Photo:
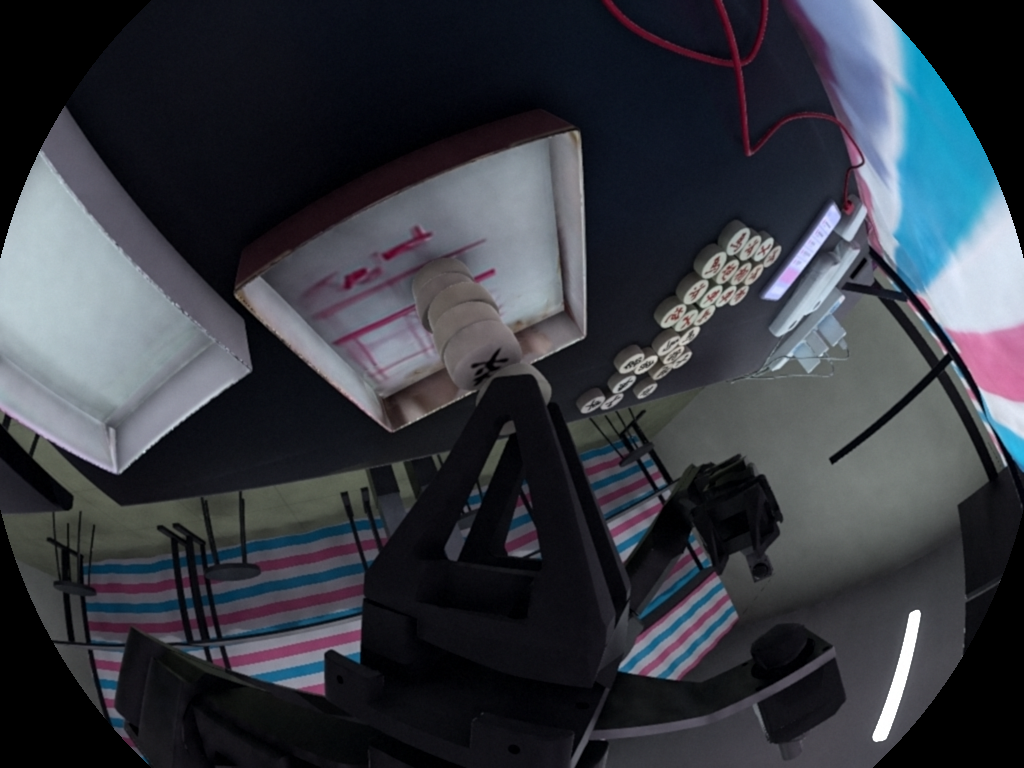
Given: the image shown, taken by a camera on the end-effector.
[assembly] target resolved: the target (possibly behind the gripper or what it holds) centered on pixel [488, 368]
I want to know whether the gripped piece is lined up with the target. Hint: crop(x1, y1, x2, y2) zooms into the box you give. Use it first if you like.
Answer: crop(420, 290, 590, 460)
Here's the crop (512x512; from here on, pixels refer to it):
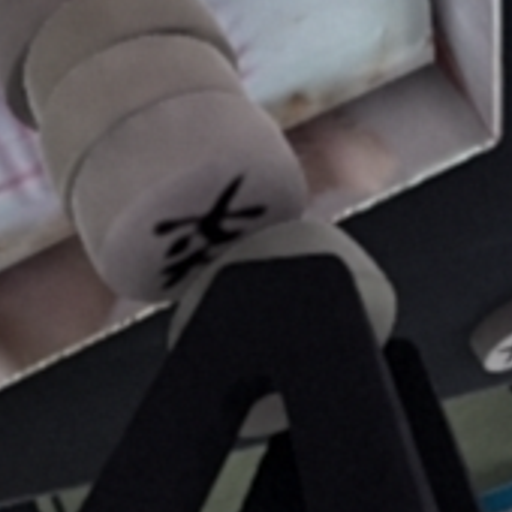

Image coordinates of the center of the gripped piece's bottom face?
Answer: (260, 302)

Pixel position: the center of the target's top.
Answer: (207, 235)

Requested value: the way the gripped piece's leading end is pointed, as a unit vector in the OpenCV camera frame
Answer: [-0.54, -0.64, 0.54]

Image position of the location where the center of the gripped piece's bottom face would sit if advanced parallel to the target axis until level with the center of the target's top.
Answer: (243, 271)

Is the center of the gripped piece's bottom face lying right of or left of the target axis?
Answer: Right

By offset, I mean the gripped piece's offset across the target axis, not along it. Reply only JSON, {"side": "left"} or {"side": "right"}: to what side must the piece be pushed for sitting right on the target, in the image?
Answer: {"side": "left"}

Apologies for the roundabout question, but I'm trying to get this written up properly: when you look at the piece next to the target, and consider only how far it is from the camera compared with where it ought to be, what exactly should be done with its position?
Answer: Move it closer to the camera

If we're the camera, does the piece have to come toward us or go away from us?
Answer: toward us

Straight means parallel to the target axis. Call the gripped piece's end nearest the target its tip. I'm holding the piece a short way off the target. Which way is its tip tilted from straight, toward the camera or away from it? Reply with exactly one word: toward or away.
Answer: away

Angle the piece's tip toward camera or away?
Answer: toward

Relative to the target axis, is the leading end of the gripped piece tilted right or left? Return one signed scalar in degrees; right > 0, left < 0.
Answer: -10

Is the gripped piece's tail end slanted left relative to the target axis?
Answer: No
